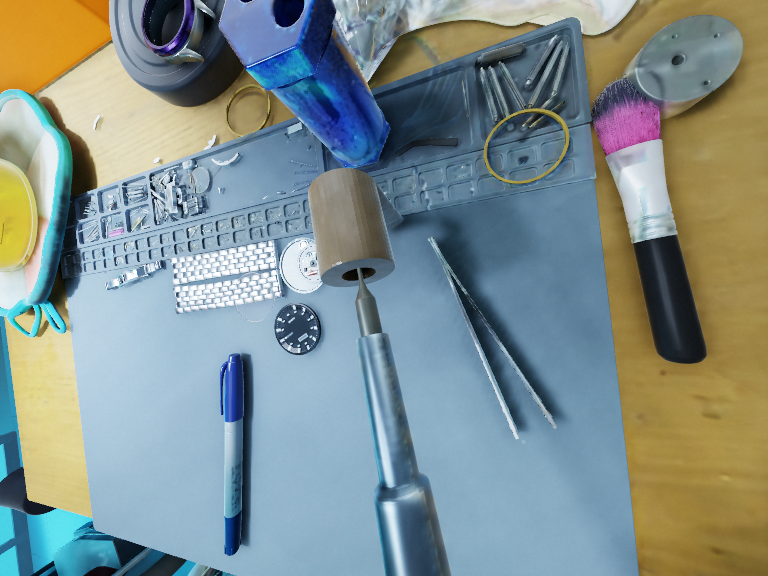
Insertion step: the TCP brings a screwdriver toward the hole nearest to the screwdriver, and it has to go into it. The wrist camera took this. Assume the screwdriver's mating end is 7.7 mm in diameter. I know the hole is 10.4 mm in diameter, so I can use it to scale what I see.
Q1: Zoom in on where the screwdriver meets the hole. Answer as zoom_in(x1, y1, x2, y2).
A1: zoom_in(280, 210, 460, 390)
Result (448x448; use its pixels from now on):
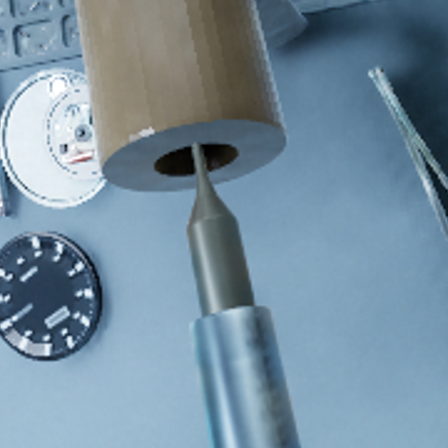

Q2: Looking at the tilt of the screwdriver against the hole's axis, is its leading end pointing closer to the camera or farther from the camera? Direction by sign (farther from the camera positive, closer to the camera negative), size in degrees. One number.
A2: 5

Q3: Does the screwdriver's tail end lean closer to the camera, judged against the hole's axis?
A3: Yes

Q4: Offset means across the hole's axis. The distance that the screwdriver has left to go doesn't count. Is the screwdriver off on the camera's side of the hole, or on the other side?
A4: the camera's side

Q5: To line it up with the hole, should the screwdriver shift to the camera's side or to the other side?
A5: the other side
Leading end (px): (196, 144)
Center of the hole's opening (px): (196, 160)
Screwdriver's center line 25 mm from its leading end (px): (244, 391)
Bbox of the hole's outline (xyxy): [153, 143, 238, 176]
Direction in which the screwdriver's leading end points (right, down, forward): [-0.21, -0.91, 0.36]
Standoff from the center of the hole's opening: 1.7 mm
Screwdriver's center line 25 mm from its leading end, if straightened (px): (244, 391)
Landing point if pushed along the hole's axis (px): (193, 129)
